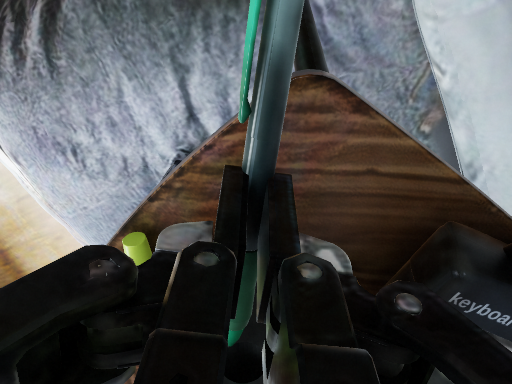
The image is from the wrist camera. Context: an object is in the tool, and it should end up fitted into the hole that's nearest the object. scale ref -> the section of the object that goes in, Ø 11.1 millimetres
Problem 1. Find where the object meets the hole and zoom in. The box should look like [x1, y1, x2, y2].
[180, 274, 290, 384]
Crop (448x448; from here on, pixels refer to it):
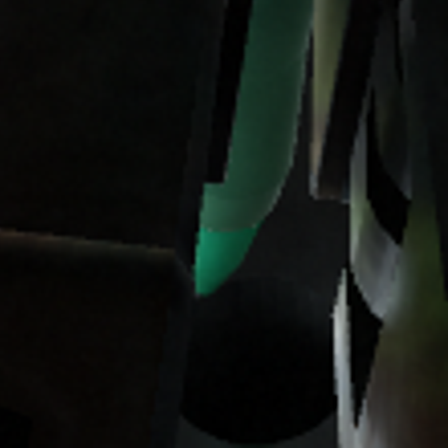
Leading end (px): (204, 286)
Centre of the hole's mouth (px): (258, 357)
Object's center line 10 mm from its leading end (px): (217, 206)
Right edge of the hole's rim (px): (355, 348)
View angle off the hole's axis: 37 deg
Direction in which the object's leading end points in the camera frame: [-0.14, 0.85, 0.51]
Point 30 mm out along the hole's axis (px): (244, 109)
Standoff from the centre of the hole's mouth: 2.4 mm
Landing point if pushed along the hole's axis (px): (205, 304)

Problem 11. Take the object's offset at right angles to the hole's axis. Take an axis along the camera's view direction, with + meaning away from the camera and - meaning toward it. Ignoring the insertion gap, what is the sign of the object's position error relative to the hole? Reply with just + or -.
+

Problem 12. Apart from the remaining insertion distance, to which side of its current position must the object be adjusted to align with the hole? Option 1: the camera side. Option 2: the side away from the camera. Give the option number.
1

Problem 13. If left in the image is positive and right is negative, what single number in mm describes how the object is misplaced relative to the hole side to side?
+4.2 mm

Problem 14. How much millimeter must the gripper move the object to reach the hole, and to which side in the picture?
4.2 mm to the right

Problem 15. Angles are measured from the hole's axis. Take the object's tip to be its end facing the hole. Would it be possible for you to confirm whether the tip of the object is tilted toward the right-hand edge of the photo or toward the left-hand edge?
It is tilted toward the left-hand edge.
